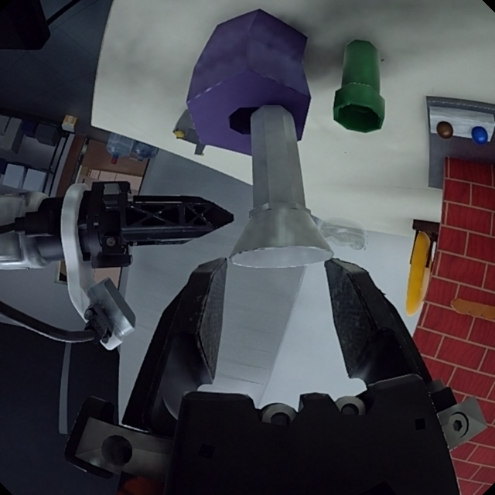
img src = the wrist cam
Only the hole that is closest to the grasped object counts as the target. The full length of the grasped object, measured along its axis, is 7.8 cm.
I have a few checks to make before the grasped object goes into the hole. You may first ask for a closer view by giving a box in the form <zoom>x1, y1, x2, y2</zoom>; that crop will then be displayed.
<zoom>150, 50, 350, 250</zoom>
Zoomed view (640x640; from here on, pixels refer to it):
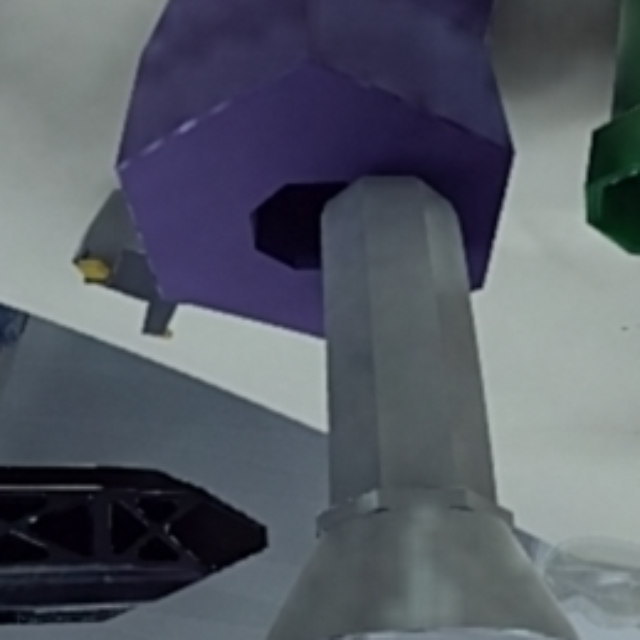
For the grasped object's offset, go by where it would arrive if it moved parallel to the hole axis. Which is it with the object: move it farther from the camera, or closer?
Move it farther from the camera, 2.8 mm.
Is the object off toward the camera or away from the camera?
toward the camera
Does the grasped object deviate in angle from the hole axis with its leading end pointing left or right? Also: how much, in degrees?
0.4° left
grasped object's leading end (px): (386, 217)
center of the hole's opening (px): (318, 228)
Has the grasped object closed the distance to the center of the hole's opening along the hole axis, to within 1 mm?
yes
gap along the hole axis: 0.6 mm
